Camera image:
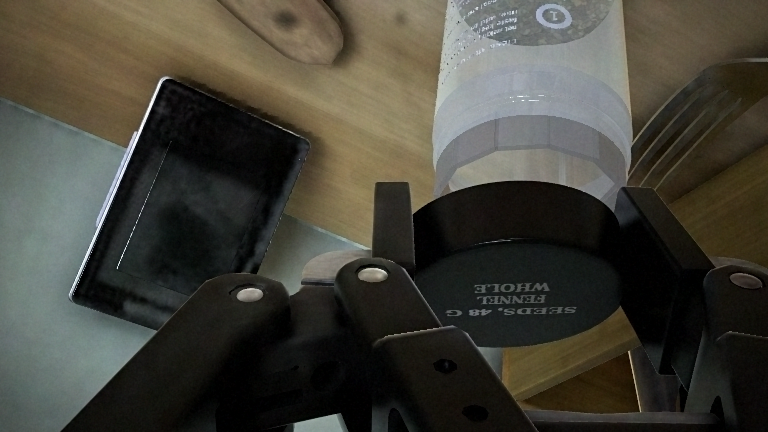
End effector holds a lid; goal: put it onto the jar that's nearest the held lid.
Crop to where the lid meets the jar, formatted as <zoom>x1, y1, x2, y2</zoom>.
<zoom>360, 32, 760, 432</zoom>
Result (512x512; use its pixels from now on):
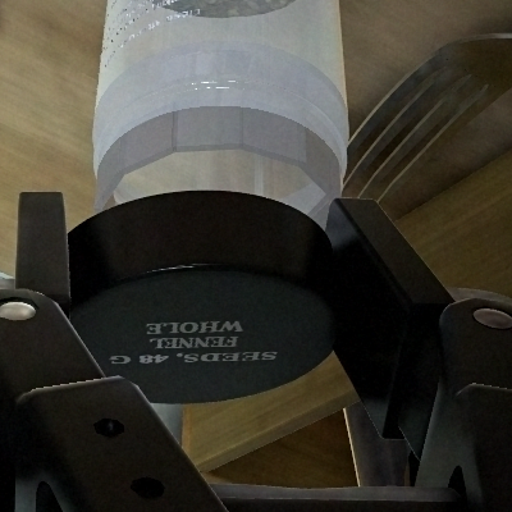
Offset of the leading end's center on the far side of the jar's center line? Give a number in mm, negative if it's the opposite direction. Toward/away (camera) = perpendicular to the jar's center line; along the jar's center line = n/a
2.4
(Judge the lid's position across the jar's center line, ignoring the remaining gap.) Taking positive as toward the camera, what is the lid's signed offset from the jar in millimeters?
-2.4 mm
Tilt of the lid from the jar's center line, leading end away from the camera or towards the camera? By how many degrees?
2° towards
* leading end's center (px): (187, 273)
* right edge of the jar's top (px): (342, 226)
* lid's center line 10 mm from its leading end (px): (191, 326)
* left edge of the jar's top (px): (95, 220)
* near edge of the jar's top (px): (219, 143)
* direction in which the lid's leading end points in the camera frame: [0.01, -0.83, 0.55]
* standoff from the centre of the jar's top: 8.8 mm
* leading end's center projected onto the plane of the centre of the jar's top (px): (188, 230)
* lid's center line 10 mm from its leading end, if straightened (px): (185, 324)
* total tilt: 6°
